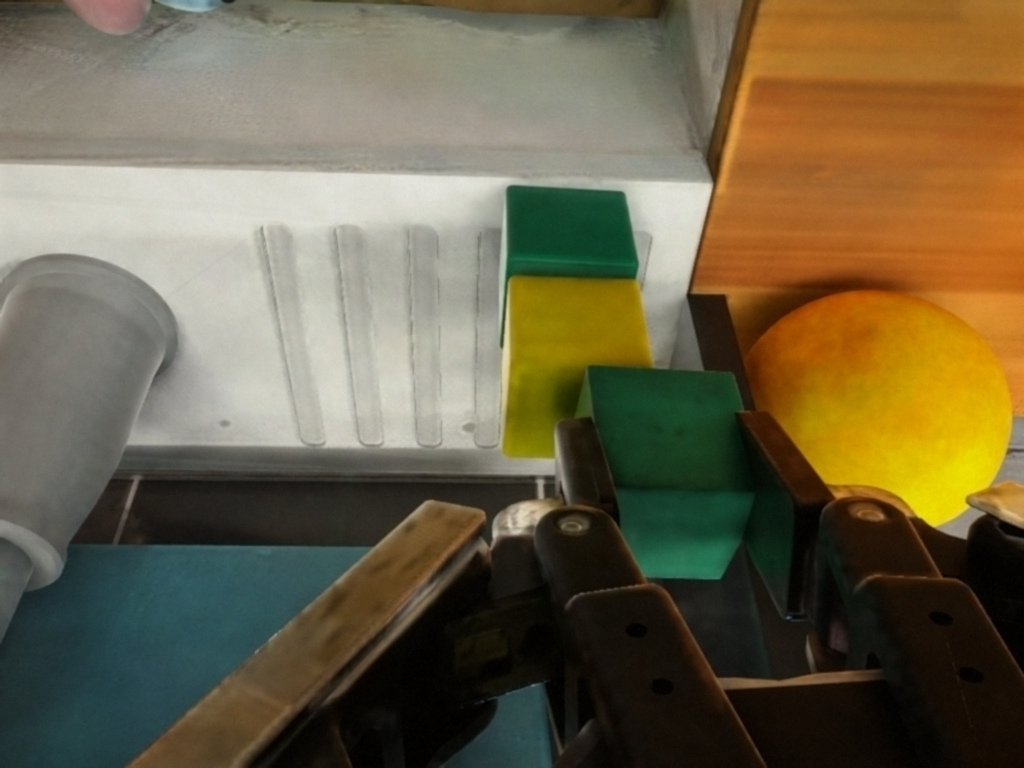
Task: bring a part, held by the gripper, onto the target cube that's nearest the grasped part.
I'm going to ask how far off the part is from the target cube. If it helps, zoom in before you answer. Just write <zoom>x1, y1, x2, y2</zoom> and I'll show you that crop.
<zoom>430, 100, 890, 560</zoom>
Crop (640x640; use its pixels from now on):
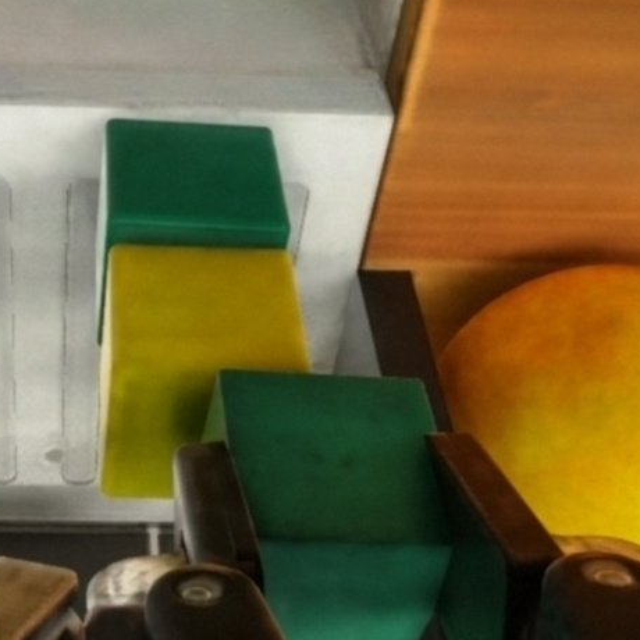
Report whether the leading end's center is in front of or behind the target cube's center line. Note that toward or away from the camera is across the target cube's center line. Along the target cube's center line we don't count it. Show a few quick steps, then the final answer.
Leading end at (298, 440), target cube at (201, 443)
Gap along the axis ≈ 2.6 mm
Pushed straight on, it lands at (296, 427)
Its miss has a component of 5.0 px toward the viewer
Scale that way ≈ 4.35 px/mm
Offset = 5.0 / 4.35 = 1.1 mm
=> in front
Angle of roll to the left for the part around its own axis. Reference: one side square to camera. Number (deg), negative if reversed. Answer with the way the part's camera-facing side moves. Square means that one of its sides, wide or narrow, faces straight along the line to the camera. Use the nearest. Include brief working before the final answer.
Across its leading end, its midline runs from (201, 435) to (394, 445)
Square to the camera, that would run from (201, 457) to (397, 422)
So it's rolled about 20° to the right
=> -20
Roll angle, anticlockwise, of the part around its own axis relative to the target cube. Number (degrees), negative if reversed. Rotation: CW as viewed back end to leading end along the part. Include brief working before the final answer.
Across its leading end, its midline runs from (201, 435) to (394, 445)
Matched to the target cube, that would run from (200, 439) to (395, 441)
So it's rolled about 3° clockwise
=> -3
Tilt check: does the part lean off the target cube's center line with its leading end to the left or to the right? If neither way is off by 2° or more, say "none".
none
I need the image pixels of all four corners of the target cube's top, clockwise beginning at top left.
(111, 373), (312, 378), (281, 505), (100, 502)
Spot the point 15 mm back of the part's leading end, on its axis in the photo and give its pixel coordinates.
(313, 521)
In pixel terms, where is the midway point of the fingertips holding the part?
(325, 493)
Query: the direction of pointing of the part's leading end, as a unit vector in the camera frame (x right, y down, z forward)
[-0.04, -0.73, 0.68]
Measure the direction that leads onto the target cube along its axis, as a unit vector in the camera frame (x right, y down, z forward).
[-0.02, -0.73, 0.68]
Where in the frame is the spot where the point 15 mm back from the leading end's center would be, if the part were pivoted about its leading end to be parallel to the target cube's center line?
(311, 521)
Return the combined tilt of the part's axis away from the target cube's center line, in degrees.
1
